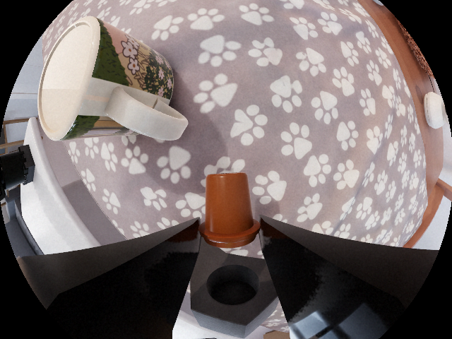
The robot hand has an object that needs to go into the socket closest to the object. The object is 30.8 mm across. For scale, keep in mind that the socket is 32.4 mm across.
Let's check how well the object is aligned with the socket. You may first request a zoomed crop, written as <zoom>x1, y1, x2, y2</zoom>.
<zoom>120, 109, 350, 339</zoom>
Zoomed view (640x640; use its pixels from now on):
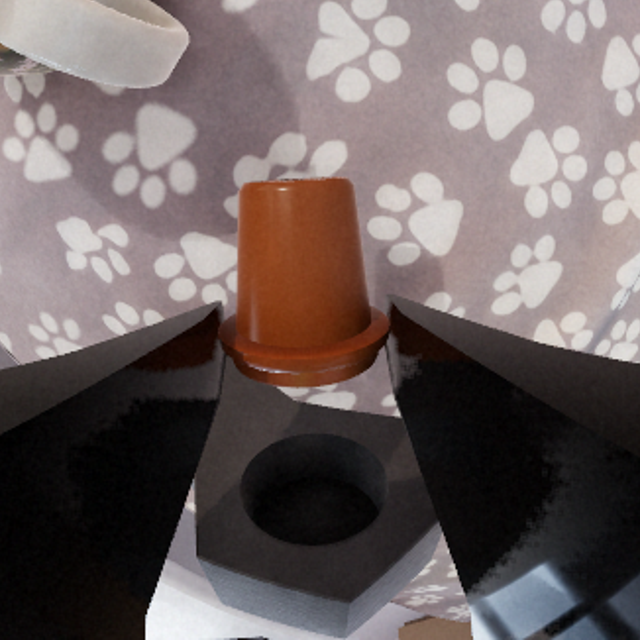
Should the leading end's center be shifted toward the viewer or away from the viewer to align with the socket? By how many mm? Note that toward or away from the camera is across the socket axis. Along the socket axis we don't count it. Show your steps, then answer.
Leading end at (305, 356), socket at (313, 484)
Gap along the axis ≈ 34.4 mm
Pushed straight in, it lands at (311, 467)
Its miss has a component of 17.0 px away from the viewer
Scale that way ≈ 3.36 px/mm
Offset = 17.0 / 3.36 = 5.1 mm
=> Toward, 5.1 mm
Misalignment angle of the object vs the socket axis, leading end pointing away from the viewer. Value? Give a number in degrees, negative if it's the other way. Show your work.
If it were straight, the object would be seen about 52° from end-on
It's seen about 66° from end-on
Its tail end leans 66 - 52 = 14° away from the viewer, so its leading end points toward the viewer
=> -14
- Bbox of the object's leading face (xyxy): [232, 331, 378, 390]
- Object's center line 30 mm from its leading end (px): (296, 193)
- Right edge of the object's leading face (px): (377, 351)
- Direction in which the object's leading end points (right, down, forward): [0.05, 1.00, -0.01]
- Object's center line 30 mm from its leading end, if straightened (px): (297, 201)
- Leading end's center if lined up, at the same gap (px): (308, 374)
